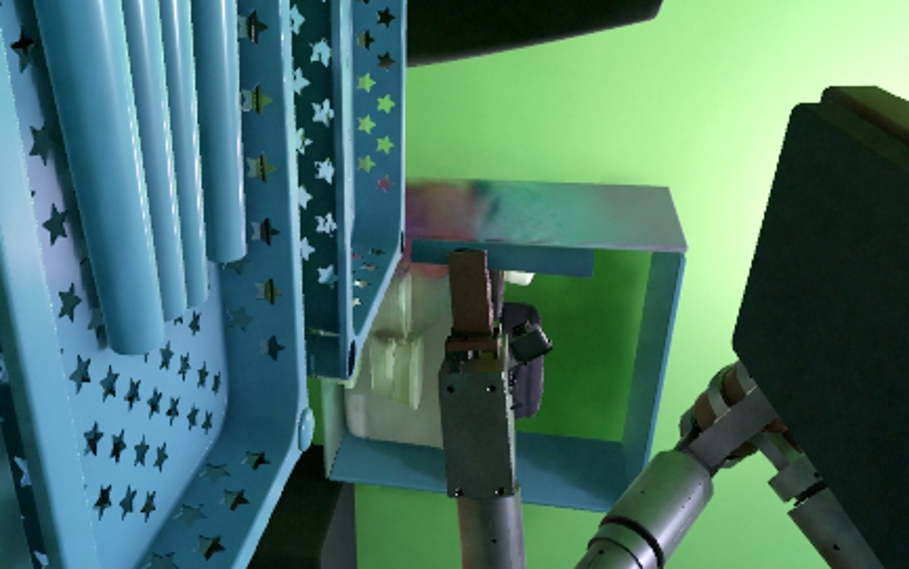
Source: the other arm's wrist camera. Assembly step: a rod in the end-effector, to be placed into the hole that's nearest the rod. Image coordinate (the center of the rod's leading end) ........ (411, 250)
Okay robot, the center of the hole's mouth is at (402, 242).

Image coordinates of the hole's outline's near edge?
(400, 242)

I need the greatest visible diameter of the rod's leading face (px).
24 px

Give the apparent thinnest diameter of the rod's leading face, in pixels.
3 px

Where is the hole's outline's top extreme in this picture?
(403, 228)

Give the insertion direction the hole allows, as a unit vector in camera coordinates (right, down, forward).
[-0.98, -0.07, 0.16]

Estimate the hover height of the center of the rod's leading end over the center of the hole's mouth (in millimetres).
4.8 mm

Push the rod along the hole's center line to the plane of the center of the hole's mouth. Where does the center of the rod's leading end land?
(404, 250)

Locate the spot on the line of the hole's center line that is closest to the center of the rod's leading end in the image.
(408, 242)

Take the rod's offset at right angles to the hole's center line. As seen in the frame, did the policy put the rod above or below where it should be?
Below

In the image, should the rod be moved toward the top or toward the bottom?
Top
